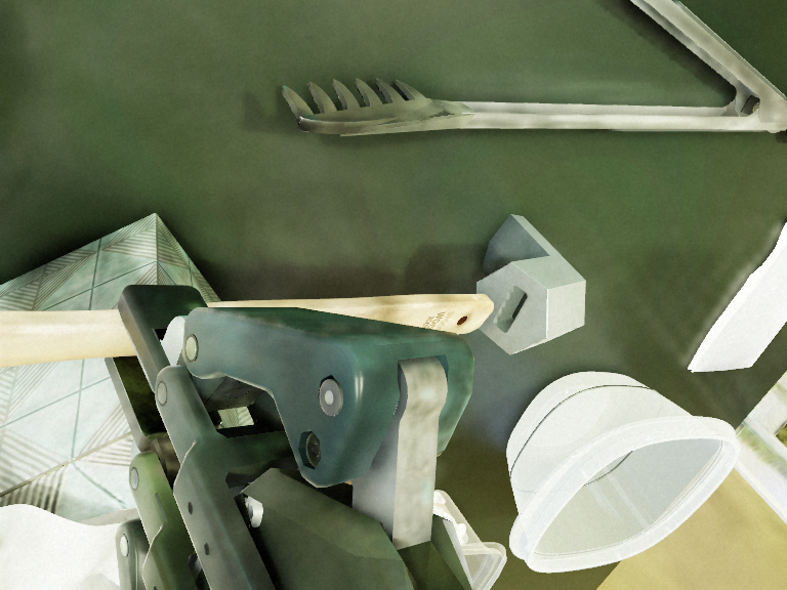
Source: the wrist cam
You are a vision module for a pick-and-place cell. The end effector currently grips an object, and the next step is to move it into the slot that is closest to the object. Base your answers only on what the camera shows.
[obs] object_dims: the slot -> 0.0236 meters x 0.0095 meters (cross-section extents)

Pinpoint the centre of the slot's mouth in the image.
(509, 309)

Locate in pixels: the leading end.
(484, 312)

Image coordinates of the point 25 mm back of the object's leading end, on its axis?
(452, 315)

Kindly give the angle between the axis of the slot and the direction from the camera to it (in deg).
33

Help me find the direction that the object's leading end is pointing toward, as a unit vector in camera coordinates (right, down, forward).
[0.69, -0.02, 0.72]

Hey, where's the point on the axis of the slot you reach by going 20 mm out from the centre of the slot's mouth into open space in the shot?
(486, 315)

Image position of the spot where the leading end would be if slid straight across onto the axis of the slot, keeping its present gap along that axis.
(507, 309)

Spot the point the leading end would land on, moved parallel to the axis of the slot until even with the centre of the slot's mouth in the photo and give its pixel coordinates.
(486, 312)

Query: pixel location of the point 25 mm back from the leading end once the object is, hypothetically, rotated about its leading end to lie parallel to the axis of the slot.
(453, 320)

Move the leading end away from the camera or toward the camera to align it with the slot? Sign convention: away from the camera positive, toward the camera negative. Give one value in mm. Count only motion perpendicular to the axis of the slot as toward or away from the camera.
-13

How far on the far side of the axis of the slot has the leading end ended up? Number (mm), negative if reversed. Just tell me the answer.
13

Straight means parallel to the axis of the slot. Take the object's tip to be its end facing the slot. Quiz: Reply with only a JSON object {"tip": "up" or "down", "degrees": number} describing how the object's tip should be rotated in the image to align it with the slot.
{"tip": "up", "degrees": 6}

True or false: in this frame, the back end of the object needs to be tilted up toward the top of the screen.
False

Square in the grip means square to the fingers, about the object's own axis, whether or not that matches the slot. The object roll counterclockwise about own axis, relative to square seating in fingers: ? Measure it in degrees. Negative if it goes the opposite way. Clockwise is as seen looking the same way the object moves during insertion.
-7

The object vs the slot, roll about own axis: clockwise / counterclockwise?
clockwise

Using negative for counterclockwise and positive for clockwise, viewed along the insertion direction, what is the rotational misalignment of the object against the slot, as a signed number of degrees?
+8°
